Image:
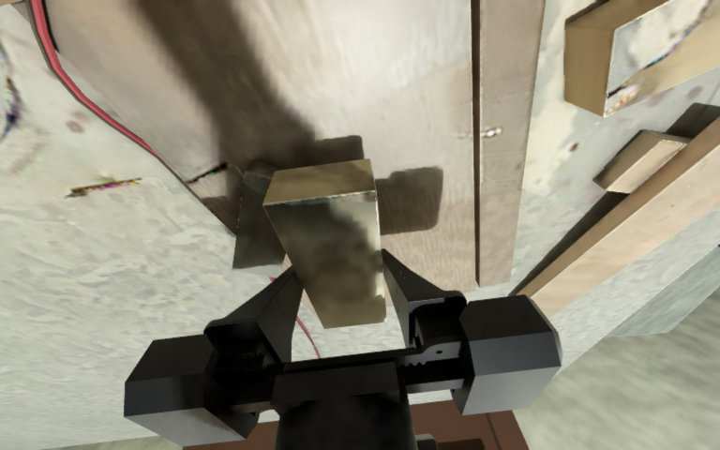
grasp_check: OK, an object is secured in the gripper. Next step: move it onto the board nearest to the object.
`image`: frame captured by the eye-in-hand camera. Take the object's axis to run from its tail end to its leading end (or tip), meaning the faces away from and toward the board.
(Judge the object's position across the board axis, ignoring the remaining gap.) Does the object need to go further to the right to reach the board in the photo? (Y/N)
Y
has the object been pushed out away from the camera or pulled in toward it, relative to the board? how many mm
pushed out away from the camera, 8.9 mm
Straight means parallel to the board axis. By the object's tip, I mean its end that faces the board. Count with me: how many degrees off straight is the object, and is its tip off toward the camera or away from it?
2 degrees, toward the camera.
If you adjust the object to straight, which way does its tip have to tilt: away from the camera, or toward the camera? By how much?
Away from the camera, 2 degrees
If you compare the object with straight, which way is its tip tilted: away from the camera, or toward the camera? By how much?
Toward the camera, 2 degrees
